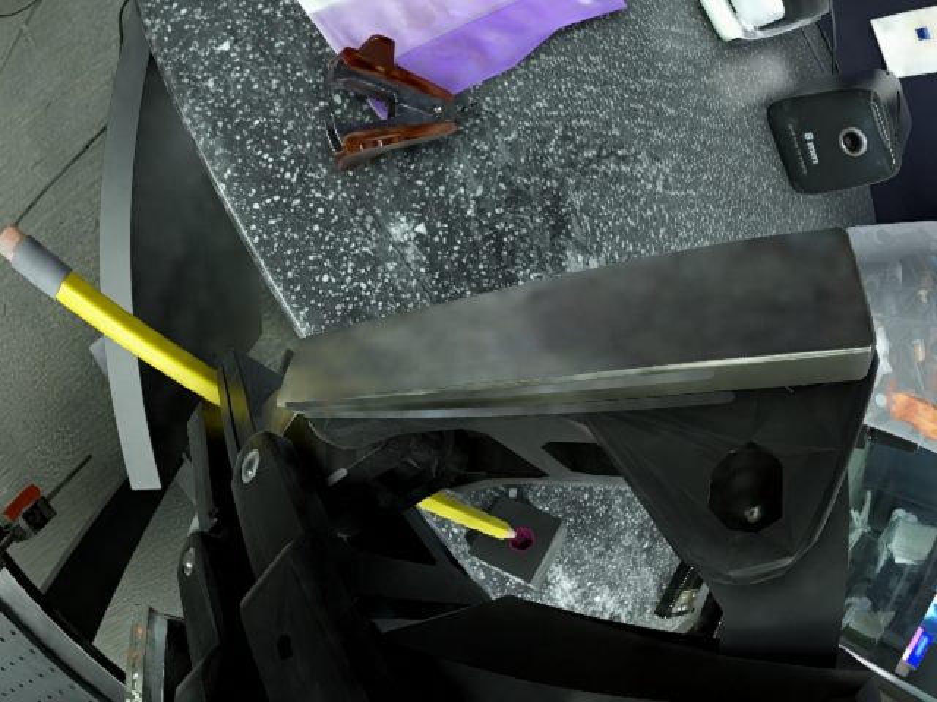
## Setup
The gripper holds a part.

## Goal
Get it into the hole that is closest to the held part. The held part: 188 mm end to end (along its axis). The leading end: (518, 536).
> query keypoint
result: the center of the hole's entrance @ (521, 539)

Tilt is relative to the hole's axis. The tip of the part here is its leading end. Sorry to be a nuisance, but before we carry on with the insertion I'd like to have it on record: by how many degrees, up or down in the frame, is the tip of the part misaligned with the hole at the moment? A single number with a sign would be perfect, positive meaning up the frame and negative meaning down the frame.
-3.4°
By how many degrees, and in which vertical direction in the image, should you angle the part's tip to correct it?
3.4° up
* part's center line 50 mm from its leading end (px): (434, 501)
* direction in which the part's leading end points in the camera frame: [0.62, 0.52, 0.59]
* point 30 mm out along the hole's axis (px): (508, 522)
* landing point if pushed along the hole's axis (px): (520, 539)
